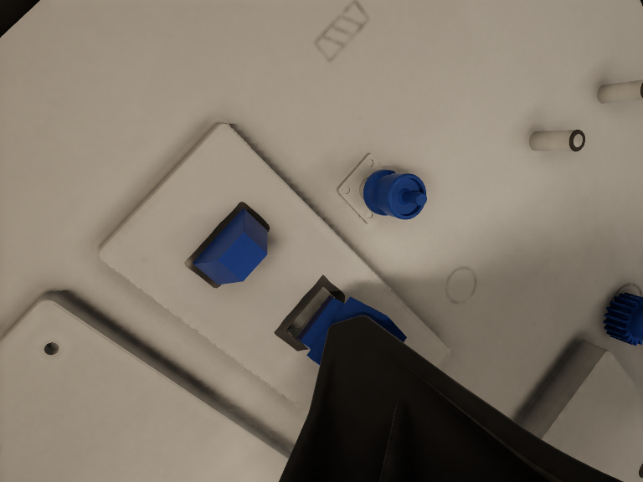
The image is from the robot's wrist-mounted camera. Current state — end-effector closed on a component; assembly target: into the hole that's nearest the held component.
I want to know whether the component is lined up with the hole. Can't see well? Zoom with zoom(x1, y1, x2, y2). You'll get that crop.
zoom(260, 240, 370, 350)
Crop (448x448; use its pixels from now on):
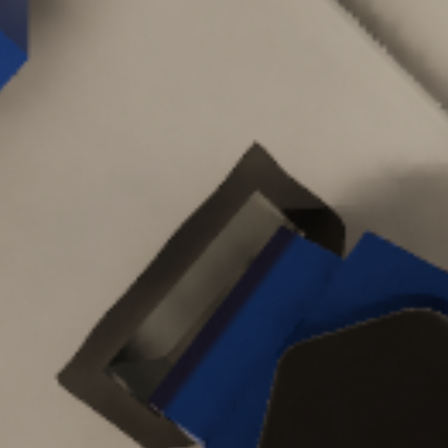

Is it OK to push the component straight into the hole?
No. Tilt the component's rear end 12 degrees left and 4 degrees up in the image, pivoting on its leading end. Then guide it straight in.

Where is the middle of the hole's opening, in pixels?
(222, 315)

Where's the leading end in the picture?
(243, 338)

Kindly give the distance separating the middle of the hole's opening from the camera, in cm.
15.8 cm

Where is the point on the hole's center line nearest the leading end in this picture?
(245, 335)

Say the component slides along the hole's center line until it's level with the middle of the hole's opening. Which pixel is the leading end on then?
(219, 318)
